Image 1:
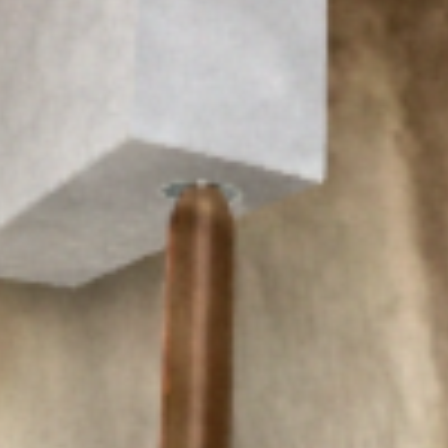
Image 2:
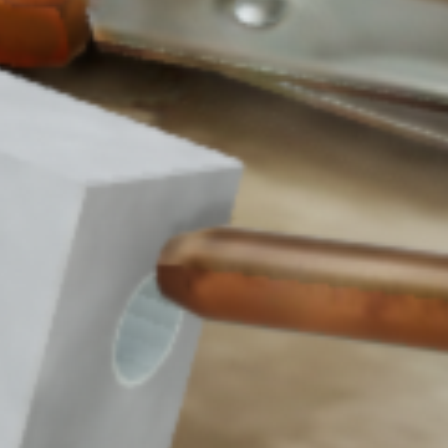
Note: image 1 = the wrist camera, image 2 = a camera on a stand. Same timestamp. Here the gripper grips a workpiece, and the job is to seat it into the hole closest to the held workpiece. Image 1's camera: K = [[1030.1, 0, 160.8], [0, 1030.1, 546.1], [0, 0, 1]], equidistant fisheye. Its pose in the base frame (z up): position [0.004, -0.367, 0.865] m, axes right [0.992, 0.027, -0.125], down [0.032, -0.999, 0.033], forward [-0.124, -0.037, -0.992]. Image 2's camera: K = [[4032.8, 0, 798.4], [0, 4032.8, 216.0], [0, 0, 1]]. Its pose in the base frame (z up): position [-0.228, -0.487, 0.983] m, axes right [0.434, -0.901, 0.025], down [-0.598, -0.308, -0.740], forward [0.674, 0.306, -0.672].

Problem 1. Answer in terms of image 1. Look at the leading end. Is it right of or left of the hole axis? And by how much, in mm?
Right, 0.3 mm
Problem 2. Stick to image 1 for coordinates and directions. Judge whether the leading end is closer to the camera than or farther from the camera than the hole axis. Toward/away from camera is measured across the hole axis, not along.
Closer
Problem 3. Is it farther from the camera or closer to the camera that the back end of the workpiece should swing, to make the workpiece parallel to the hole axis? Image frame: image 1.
Farther
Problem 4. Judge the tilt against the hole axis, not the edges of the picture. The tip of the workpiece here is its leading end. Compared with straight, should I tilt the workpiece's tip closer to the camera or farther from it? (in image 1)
Closer to the camera.
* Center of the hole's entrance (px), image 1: [200, 193]
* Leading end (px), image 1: [202, 197]
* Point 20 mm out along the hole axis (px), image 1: [193, 331]
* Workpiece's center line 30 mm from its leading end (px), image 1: [196, 407]
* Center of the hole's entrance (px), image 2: [149, 326]
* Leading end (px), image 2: [176, 268]
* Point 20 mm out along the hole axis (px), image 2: [334, 399]
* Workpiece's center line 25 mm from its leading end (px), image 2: [408, 298]
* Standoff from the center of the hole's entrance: 3.0 mm
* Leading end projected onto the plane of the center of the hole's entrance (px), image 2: [148, 258]
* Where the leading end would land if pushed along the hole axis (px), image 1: [203, 176]
